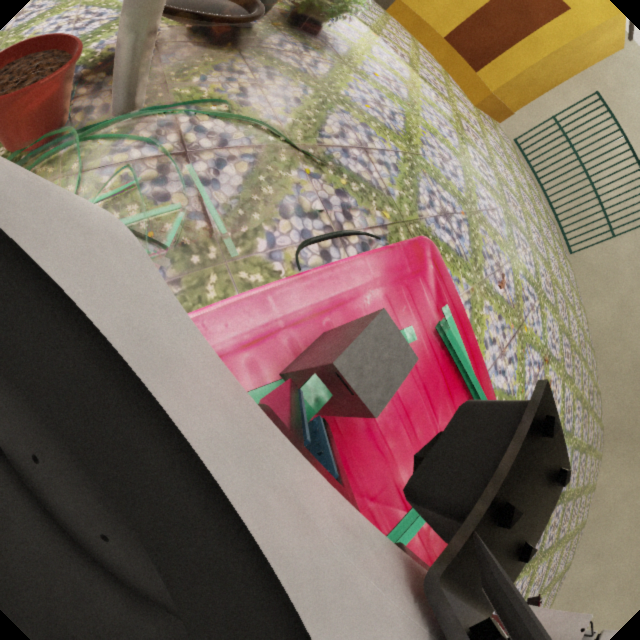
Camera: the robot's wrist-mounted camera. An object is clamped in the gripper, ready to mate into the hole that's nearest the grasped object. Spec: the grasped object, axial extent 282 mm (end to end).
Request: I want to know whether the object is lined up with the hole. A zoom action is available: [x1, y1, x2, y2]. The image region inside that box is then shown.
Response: [280, 310, 380, 410]
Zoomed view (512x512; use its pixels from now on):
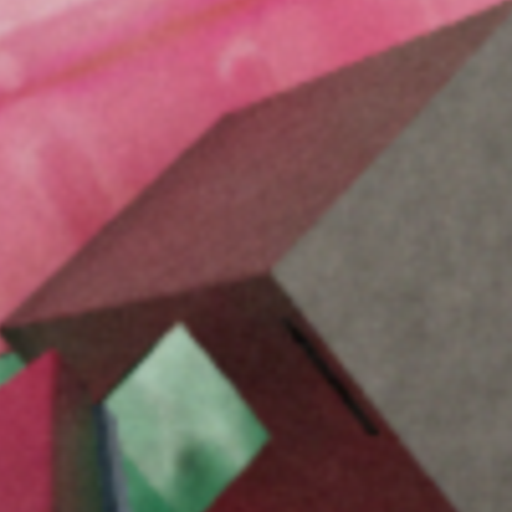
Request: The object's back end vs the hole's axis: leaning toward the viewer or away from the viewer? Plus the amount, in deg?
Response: Toward, 4°
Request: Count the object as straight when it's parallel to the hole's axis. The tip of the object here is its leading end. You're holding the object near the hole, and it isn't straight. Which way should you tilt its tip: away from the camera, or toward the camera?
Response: toward
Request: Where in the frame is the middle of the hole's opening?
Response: (330, 377)
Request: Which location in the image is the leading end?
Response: (223, 381)
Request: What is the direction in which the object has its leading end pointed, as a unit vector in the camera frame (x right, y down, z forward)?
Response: [0.59, -0.54, 0.60]
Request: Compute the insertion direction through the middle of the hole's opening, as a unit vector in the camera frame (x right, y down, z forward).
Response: [0.63, -0.56, 0.54]
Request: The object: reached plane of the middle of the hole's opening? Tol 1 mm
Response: No
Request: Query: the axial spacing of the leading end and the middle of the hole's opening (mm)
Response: 7 mm
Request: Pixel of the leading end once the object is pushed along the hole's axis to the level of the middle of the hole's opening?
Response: (268, 333)
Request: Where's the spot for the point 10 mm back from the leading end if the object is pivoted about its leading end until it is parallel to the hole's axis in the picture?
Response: (160, 447)
